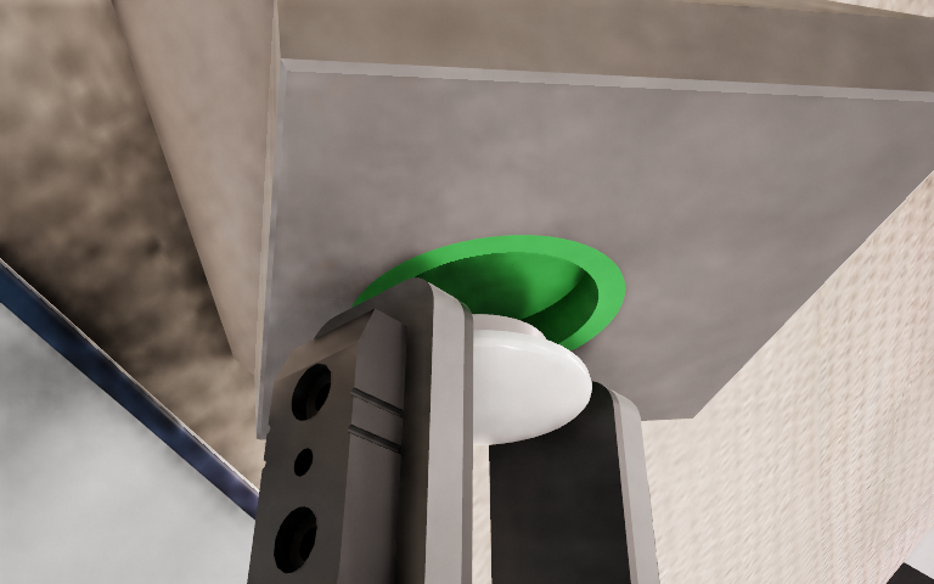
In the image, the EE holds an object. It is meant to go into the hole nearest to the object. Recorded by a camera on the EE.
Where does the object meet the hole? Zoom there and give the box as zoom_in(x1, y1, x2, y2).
zoom_in(250, 74, 760, 584)
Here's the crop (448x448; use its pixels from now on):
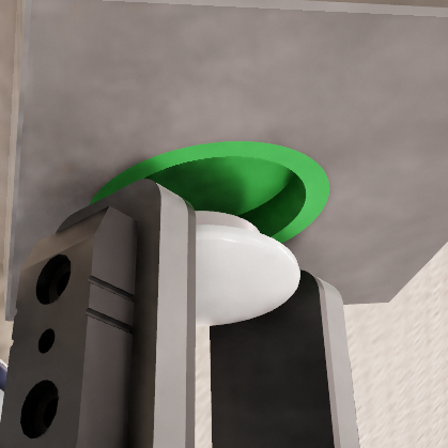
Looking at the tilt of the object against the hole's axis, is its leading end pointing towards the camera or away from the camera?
away
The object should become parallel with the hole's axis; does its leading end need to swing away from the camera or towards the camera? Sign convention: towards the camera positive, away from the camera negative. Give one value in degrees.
3
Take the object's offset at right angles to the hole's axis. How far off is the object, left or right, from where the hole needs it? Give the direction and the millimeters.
2.1 mm left
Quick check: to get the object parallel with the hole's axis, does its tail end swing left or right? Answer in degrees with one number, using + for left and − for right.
-7
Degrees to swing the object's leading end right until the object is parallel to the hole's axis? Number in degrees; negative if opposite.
-7
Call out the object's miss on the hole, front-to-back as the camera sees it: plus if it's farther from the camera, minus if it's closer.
+1.3 mm
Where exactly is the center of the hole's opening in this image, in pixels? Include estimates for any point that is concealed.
[208, 212]
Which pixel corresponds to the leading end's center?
[199, 243]
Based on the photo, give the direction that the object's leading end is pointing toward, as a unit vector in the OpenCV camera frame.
[-0.01, -0.84, 0.55]
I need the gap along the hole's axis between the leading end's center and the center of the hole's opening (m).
0.0044
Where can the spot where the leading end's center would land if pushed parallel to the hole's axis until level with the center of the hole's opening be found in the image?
[195, 218]
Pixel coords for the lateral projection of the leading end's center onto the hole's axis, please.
[212, 237]
